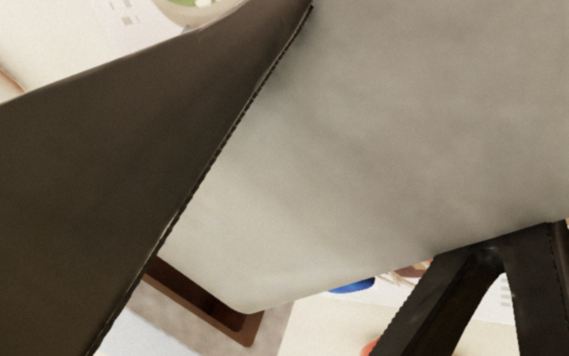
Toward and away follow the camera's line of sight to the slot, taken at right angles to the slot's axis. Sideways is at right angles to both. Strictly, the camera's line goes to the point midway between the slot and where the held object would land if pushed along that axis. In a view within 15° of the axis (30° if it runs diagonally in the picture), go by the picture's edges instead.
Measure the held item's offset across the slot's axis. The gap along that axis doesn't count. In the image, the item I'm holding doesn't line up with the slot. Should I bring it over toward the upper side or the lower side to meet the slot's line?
lower
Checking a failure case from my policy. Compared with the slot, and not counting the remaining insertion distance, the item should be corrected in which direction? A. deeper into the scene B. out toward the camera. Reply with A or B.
B
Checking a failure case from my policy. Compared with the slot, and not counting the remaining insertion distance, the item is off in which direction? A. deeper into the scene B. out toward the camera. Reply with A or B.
A
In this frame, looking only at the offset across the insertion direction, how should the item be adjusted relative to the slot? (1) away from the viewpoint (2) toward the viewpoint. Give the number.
2
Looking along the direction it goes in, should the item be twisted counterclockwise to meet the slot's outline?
Yes.
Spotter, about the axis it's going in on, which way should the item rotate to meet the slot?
Counterclockwise
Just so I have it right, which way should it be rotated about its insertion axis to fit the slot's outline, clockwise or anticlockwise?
Anticlockwise
